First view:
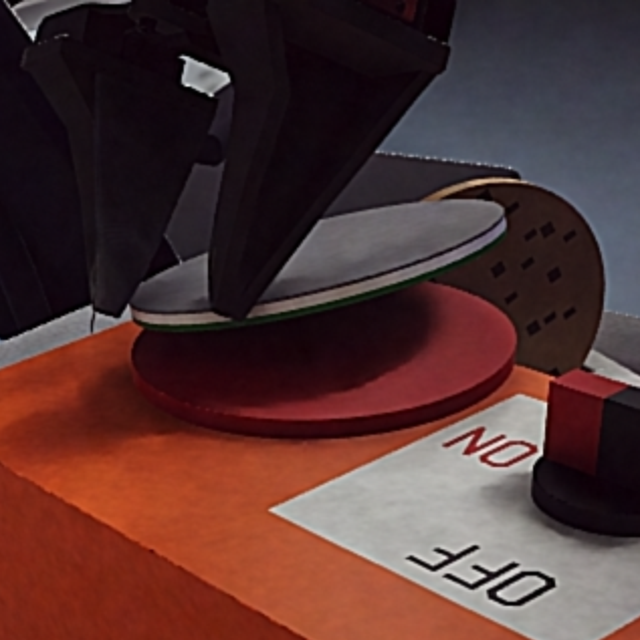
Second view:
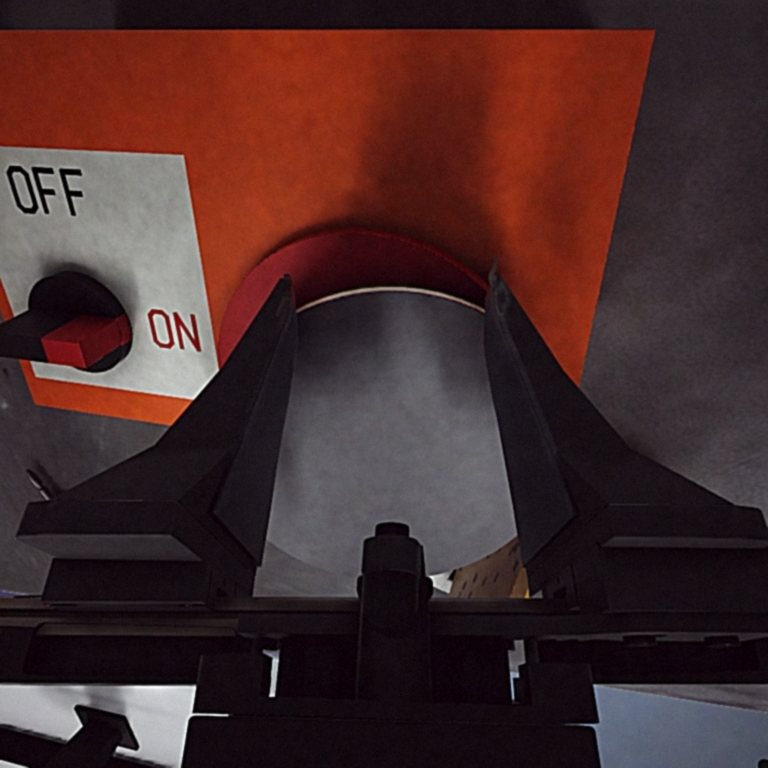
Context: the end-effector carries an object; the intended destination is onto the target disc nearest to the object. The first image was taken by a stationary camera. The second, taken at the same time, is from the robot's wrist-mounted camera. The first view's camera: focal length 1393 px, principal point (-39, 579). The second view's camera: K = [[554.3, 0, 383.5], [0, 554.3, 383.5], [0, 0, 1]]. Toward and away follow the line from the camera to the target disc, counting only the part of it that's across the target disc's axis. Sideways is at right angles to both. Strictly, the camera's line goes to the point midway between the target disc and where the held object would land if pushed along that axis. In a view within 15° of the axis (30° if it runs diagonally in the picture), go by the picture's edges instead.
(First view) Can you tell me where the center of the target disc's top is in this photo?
(317, 339)
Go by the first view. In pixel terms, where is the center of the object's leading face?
(312, 272)
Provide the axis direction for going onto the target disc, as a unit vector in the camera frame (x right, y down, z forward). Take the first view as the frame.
[0.13, 0.85, 0.51]
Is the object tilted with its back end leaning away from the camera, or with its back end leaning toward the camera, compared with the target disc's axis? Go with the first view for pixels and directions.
away
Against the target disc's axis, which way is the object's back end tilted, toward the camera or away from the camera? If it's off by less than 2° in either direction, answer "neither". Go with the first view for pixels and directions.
away
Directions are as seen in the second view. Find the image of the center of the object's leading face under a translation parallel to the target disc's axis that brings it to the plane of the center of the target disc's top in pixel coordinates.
(399, 421)
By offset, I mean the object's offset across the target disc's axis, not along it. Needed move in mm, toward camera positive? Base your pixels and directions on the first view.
15.7 mm
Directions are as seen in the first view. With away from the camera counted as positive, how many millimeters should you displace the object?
-15.7 mm
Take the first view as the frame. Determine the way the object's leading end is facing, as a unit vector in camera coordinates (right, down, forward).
[0.27, 0.90, 0.33]
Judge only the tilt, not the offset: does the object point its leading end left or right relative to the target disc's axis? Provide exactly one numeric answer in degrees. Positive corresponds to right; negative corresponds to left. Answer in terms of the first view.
10
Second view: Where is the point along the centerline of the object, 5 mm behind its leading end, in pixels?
(389, 456)
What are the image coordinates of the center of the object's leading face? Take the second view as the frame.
(389, 447)
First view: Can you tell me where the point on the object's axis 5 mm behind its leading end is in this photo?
(308, 256)
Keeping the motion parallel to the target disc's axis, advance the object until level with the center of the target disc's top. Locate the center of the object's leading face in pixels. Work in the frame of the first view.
(312, 319)
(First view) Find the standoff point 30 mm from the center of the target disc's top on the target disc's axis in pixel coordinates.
(317, 242)
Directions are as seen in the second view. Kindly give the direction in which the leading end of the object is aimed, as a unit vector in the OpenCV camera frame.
[0.00, -0.48, 0.87]
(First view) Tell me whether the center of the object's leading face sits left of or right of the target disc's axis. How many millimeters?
left, 1.5 mm
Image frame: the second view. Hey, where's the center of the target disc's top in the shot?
(365, 393)
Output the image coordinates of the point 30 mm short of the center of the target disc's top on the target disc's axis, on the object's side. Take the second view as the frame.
(339, 443)
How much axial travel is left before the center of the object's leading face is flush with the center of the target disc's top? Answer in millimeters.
15.5 mm
